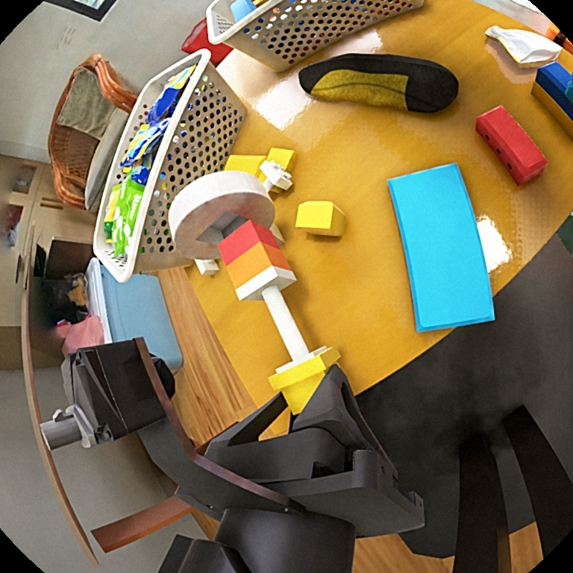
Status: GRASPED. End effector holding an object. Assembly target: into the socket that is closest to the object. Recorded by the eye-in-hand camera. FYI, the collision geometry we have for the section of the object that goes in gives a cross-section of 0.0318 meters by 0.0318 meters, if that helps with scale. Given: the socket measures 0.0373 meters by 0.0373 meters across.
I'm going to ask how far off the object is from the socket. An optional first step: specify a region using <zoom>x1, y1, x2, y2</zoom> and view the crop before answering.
<zoom>90, 150, 330, 390</zoom>
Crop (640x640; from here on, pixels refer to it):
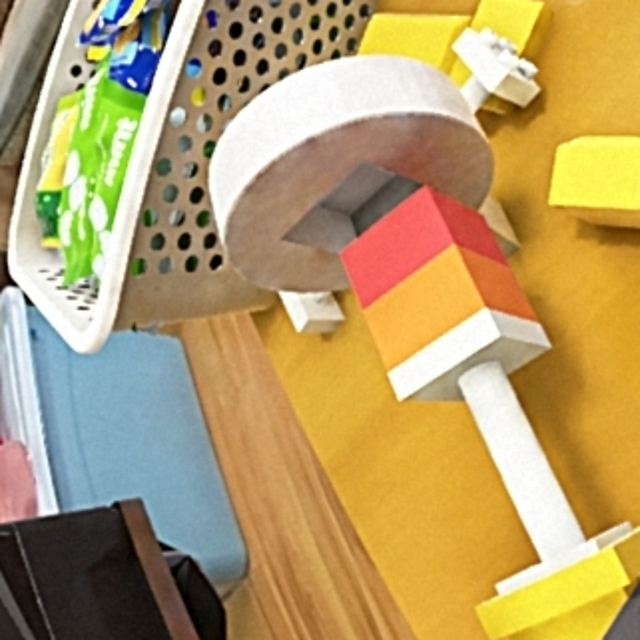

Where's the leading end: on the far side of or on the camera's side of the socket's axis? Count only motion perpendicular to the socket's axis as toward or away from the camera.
camera's side

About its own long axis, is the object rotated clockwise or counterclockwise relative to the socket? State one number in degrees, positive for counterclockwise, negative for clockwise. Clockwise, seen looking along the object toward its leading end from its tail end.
-5

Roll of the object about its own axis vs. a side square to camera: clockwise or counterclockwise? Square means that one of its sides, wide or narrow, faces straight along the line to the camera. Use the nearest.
counterclockwise

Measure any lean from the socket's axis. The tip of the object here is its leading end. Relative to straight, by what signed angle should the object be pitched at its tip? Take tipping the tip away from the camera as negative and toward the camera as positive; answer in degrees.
-2°

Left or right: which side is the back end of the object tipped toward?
Right

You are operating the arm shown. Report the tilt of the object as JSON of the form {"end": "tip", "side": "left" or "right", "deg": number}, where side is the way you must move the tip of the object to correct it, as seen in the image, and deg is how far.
{"end": "tip", "side": "right", "deg": 2}
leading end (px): (414, 233)
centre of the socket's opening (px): (363, 215)
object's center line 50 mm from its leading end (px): (485, 385)
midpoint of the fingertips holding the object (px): (608, 611)
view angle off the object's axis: 61 deg
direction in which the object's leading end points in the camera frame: [-0.43, -0.87, 0.26]
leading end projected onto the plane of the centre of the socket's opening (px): (397, 194)
